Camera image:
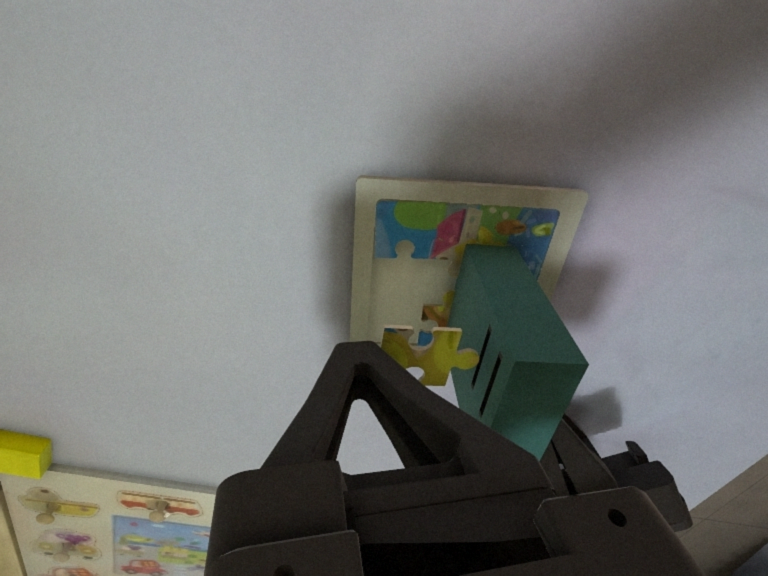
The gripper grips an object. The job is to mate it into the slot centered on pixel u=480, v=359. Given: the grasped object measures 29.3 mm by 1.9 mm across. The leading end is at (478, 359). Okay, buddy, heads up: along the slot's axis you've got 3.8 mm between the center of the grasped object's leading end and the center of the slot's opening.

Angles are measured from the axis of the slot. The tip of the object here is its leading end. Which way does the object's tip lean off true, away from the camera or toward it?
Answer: Away

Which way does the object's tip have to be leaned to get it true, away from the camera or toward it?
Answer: Toward

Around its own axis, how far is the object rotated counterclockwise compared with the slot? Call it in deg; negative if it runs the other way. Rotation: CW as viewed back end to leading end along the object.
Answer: 0

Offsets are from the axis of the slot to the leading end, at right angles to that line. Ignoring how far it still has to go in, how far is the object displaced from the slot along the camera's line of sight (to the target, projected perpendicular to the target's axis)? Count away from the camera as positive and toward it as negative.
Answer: -8.4 mm

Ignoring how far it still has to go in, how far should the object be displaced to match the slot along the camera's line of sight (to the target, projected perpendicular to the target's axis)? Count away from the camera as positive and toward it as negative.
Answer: +8.4 mm
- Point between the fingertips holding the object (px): (354, 353)
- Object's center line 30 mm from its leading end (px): (403, 356)
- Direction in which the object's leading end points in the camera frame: [0.99, 0.06, 0.15]
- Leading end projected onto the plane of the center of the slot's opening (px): (487, 359)
